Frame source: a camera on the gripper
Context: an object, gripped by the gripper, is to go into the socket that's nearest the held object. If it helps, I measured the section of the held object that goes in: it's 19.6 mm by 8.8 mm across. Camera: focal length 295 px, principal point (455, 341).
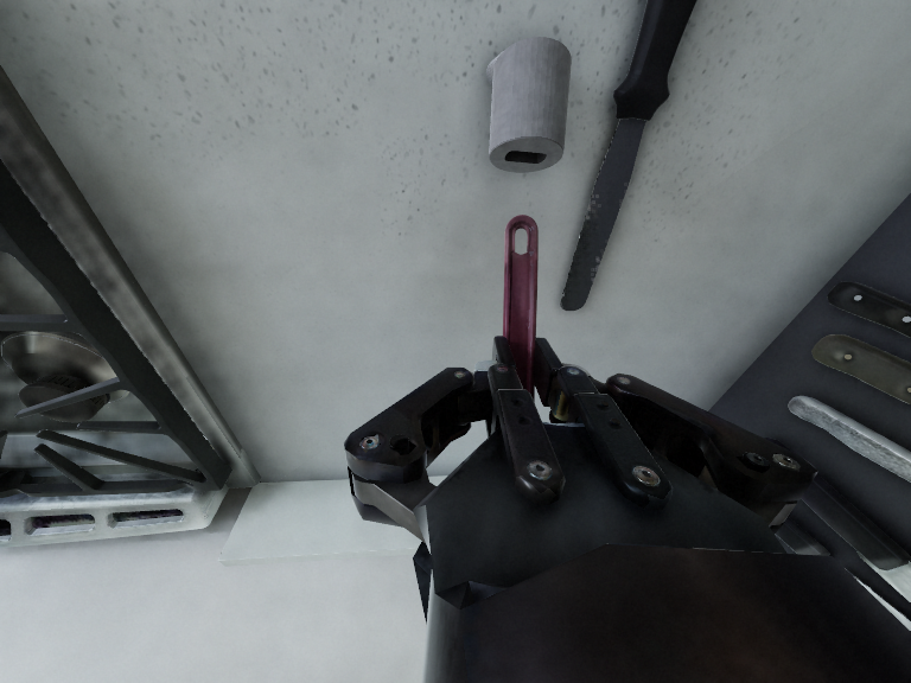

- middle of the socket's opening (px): (525, 157)
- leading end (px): (521, 216)
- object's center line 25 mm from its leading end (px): (521, 255)
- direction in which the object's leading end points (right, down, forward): [0.04, -0.99, 0.15]
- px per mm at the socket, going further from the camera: 0.8
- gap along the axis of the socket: 33 mm
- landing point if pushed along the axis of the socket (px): (525, 157)
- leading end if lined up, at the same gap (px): (521, 216)

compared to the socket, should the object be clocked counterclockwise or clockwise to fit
clockwise

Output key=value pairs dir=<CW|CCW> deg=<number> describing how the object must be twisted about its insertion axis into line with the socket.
dir=CW deg=13

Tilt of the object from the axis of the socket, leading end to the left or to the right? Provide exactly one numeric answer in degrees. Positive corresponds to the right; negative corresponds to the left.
-3

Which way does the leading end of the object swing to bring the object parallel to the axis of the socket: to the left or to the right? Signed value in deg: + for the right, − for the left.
3

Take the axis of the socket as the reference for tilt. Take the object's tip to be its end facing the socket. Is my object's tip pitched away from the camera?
Yes.
